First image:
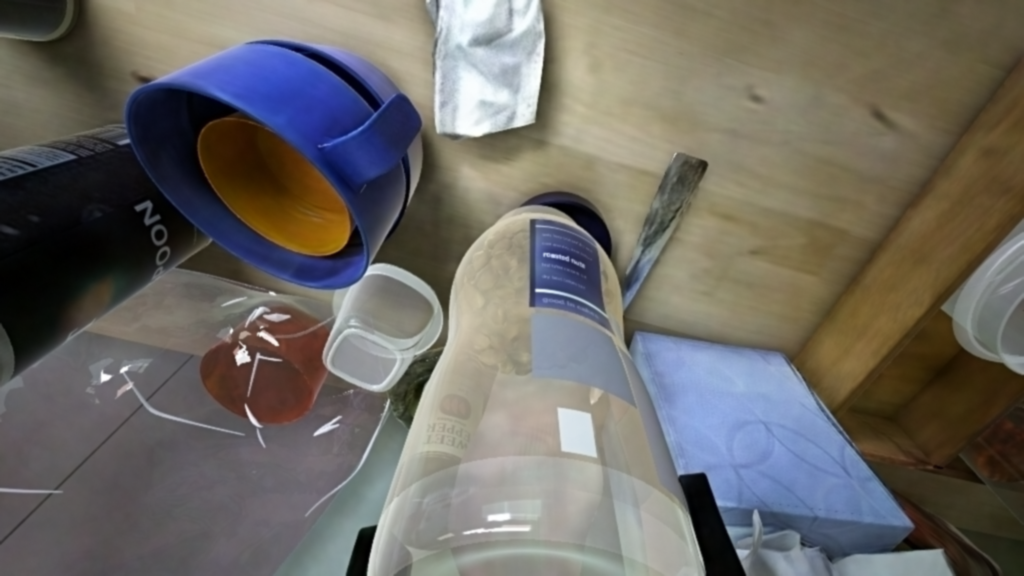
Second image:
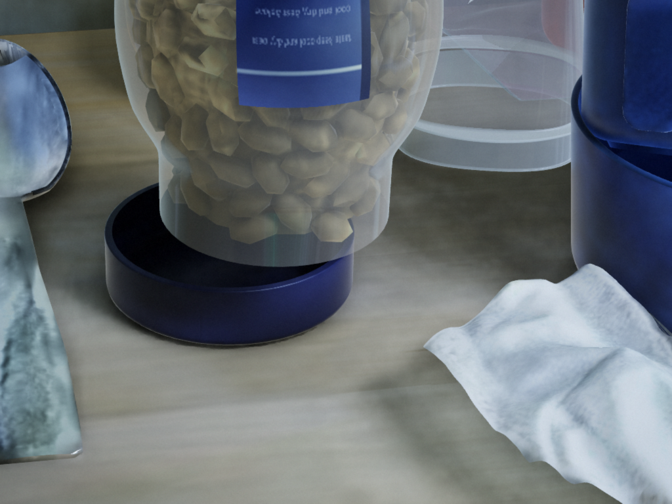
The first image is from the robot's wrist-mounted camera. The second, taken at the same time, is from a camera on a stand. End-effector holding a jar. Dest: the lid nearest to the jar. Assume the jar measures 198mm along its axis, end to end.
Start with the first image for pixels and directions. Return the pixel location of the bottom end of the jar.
(535, 253)

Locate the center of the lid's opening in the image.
(556, 251)

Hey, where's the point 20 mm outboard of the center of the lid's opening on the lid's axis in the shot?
(558, 267)

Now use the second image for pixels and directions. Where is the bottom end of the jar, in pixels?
(274, 210)

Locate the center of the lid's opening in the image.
(229, 228)

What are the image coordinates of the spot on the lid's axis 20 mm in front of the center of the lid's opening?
(229, 160)

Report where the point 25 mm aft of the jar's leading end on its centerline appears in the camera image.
(275, 126)

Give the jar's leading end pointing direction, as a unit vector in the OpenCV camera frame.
[-0.02, 0.87, 0.49]

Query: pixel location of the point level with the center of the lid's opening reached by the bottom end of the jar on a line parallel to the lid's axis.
(274, 217)

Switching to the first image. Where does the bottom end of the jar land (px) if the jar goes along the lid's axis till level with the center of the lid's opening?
(535, 251)

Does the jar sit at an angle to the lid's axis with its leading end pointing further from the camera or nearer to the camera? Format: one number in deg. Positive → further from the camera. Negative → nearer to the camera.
0

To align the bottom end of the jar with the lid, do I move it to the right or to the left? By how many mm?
right, 13.2 mm

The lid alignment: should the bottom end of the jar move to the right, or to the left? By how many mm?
right, 13.2 mm

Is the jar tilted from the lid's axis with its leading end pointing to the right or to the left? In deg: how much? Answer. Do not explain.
0°

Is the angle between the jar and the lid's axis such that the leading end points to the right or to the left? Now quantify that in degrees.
0°
